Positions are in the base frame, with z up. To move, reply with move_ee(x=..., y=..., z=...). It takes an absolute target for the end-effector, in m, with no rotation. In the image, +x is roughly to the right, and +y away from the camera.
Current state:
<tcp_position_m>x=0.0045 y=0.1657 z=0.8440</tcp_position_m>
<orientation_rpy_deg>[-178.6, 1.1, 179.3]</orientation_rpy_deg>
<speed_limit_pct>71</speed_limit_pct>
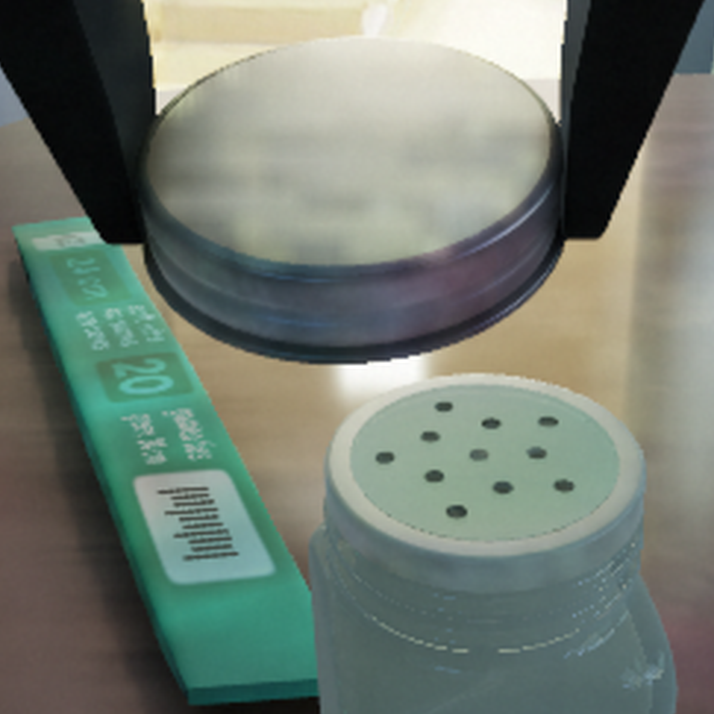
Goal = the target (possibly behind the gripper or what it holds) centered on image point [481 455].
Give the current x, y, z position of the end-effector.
x=0.0045 y=0.1657 z=0.8440
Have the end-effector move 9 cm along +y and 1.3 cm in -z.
move_ee(x=0.0045, y=0.2557, z=0.8310)
